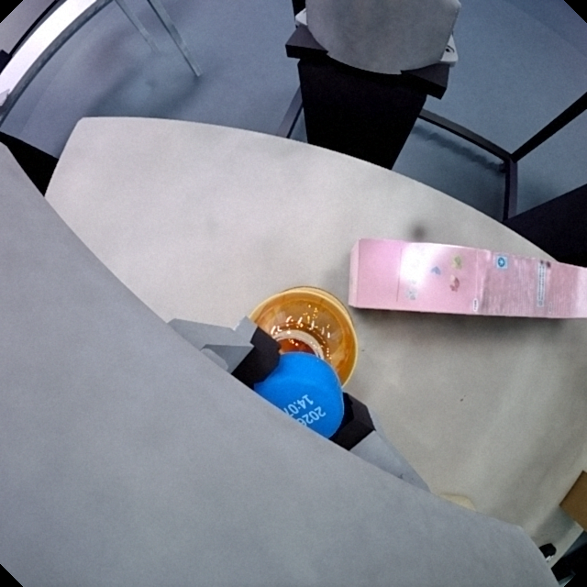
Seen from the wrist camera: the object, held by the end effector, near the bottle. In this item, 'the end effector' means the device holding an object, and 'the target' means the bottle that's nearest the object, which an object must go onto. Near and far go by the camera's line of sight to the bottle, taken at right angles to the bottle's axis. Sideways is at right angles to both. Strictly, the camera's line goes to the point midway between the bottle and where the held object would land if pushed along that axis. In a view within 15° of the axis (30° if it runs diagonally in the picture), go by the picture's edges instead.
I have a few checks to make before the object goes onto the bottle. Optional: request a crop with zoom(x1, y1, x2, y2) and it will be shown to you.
zoom(240, 300, 390, 450)
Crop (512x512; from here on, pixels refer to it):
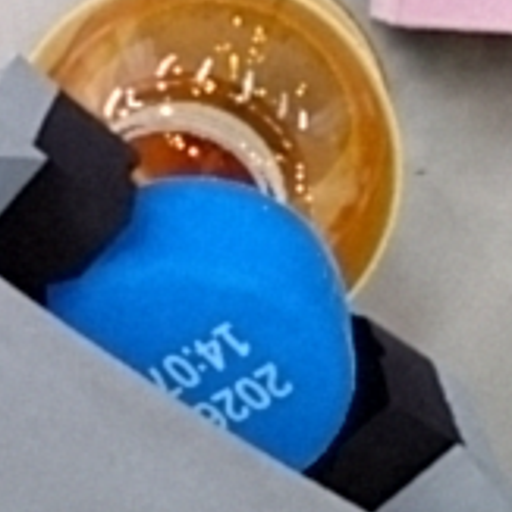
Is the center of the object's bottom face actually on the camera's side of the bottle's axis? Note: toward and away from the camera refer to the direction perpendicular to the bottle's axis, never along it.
no
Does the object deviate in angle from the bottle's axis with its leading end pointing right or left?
left
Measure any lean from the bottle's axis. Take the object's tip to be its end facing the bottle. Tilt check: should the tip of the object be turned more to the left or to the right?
right
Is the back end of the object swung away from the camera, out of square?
Yes
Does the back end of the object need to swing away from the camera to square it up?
No
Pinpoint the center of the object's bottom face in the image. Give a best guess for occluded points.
(192, 306)
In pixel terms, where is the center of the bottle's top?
(170, 226)
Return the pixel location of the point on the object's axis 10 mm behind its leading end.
(188, 370)
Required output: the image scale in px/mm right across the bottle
9.0
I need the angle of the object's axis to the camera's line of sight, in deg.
34.0
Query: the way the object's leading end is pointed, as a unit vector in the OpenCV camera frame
[0.04, -0.24, 0.97]
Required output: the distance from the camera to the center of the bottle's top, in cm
10.5 cm
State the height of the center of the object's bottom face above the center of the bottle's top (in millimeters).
17
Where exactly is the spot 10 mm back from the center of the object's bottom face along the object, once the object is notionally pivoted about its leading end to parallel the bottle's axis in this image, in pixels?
(180, 345)
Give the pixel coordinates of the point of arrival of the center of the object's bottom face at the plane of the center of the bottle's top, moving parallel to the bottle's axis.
(207, 257)
